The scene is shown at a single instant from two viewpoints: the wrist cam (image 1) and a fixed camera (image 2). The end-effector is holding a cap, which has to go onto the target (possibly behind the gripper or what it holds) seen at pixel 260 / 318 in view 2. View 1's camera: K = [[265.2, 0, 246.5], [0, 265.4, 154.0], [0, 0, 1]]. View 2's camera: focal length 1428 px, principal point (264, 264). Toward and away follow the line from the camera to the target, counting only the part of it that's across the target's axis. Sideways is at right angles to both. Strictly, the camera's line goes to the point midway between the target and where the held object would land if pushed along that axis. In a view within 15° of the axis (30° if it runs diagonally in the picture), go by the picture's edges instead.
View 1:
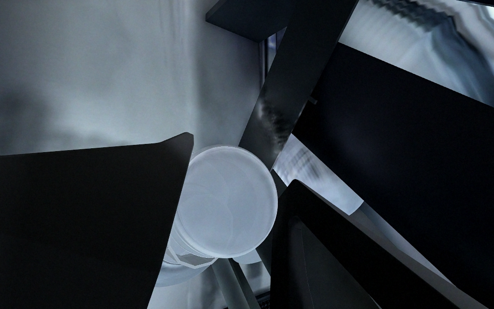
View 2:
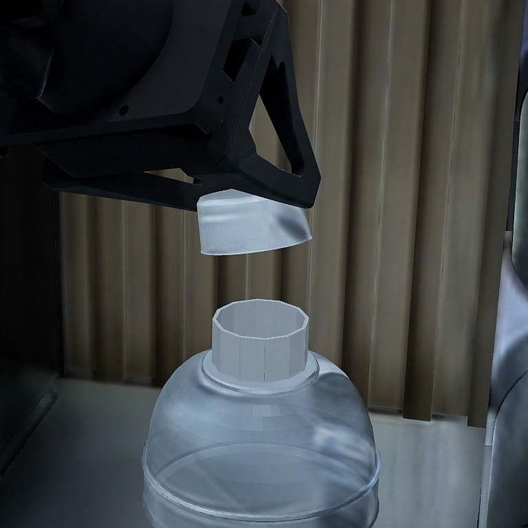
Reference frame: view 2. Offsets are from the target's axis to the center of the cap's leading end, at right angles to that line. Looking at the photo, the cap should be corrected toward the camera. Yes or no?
Yes

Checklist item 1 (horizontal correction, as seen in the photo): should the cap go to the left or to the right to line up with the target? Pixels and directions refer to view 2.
Right

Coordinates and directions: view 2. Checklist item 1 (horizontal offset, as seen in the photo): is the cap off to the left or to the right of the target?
Left

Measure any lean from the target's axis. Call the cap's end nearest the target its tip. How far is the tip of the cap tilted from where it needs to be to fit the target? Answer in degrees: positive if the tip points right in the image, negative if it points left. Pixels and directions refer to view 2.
+9°

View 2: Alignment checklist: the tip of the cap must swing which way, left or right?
left

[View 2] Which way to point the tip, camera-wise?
Away from the camera.

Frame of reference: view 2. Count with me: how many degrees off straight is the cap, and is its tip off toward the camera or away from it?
14 degrees, toward the camera.
